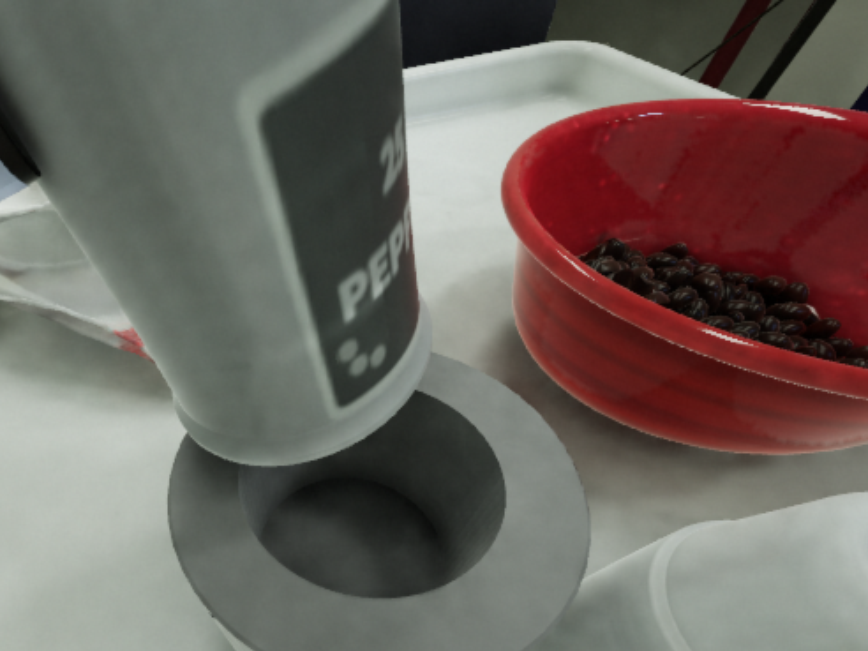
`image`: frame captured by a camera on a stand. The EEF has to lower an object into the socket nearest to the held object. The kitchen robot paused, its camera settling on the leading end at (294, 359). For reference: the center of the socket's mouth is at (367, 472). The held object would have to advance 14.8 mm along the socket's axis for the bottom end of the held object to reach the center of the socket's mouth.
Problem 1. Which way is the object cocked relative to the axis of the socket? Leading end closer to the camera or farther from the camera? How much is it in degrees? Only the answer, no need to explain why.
5° farther
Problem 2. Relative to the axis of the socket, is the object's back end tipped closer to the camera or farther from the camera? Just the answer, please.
closer
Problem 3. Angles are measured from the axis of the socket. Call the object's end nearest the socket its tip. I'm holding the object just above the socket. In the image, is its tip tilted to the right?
Yes
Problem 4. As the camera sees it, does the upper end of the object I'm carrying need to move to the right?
Yes
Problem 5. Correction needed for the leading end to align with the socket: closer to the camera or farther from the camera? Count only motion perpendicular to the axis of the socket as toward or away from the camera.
closer
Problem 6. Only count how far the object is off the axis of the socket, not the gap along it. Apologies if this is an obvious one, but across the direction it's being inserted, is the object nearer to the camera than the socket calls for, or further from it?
further
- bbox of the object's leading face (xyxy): [178, 272, 432, 469]
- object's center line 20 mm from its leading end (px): (257, 251)
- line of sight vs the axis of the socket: 36°
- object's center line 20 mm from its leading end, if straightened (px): (290, 241)
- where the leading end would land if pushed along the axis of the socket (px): (295, 416)
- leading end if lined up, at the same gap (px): (379, 418)
